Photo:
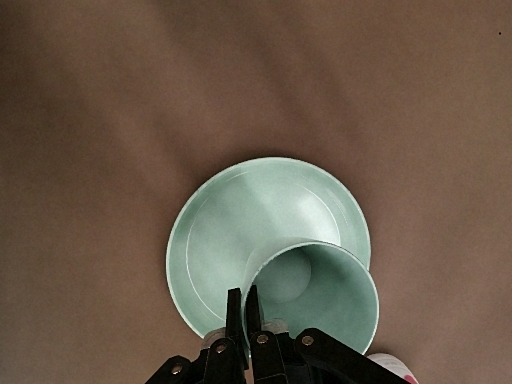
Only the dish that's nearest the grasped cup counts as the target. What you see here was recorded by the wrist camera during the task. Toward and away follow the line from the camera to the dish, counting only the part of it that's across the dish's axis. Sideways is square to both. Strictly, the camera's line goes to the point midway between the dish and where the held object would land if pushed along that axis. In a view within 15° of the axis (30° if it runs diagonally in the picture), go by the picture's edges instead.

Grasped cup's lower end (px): (280, 270)
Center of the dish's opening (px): (273, 262)
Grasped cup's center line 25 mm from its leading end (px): (287, 279)
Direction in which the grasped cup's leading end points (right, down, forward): [-0.12, 0.00, 0.99]
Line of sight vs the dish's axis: 24°
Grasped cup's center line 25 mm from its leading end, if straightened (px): (288, 284)
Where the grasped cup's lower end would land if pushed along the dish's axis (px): (274, 260)
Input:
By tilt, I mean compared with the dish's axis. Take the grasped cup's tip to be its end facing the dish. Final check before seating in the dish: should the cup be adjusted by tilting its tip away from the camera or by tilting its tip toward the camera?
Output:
It should be adjusted by tilting its tip 7° toward the camera.
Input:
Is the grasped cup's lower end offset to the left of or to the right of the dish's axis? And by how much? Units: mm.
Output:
1 mm right
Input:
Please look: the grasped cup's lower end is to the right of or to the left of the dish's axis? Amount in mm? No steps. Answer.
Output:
1 mm right
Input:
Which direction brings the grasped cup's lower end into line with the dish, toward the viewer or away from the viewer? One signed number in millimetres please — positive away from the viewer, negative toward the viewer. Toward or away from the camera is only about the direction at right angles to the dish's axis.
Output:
1
